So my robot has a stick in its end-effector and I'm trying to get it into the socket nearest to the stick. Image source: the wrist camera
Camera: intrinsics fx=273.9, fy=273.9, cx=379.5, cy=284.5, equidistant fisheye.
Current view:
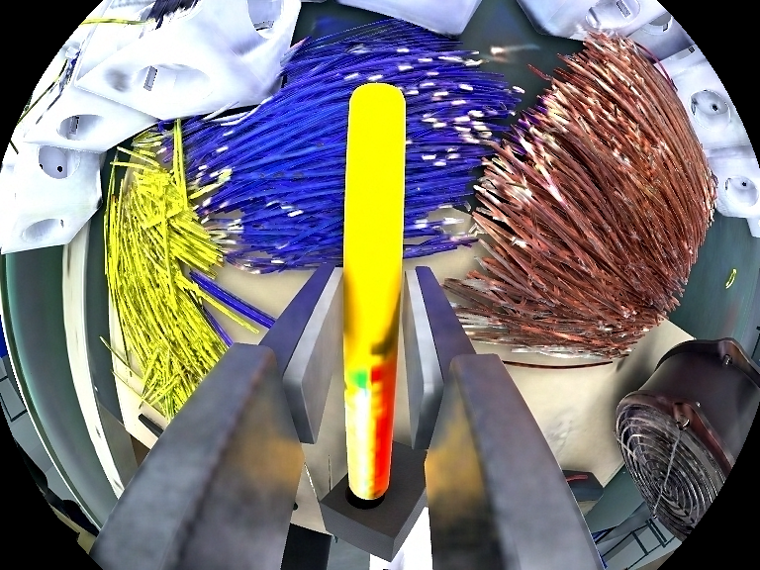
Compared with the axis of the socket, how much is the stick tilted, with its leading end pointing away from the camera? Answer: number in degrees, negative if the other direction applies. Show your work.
If it were straight, the stick would be seen about 36° from end-on
It's seen about 38° from end-on
Its back end leans 38 - 36 = 2° further from the camera, so its leading end points nearer to the camera
Final answer: -2
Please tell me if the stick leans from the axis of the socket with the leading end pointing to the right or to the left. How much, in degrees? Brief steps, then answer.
Leading end at x=368, y=486
50 mm back along its center line: x=369, y=398
If it were straight, that would be at x=368, y=399
The difference has a component of 1.7 px to the right
At about 2.95 px/mm, that's 1.7 / 2.95 = 0.6 mm
Its back end leans asin(0.6 / 50) = 1° that way, so its leading end points to the left
Final answer: Left, 1°
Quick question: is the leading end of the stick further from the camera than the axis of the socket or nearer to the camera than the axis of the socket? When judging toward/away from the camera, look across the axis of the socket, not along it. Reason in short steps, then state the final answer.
Leading end at x=368, y=486, socket at x=365, y=493
Gap along the axis ≈ 9.1 mm
Pushed straight in, it lands at x=368, y=497
Its miss has a component of 3.6 px nearer to the camera
Scale that way ≈ 1.63 px/mm
Offset = 3.6 / 1.63 = 2.2 mm
Final answer: Nearer
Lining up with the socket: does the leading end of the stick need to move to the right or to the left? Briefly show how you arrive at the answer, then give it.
Leading end at x=368, y=486, socket at x=365, y=493
Gap along the axis ≈ 9.1 mm
Pushed straight in, it lands at x=368, y=497
Its miss has a component of 3.7 px to the right
Scale that way ≈ 2.18 px/mm
Offset = 3.7 / 2.18 = 1.7 mm
Final answer: Left
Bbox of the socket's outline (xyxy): [345, 479, 385, 509]
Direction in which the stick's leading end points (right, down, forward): [-0.03, 0.98, 0.18]
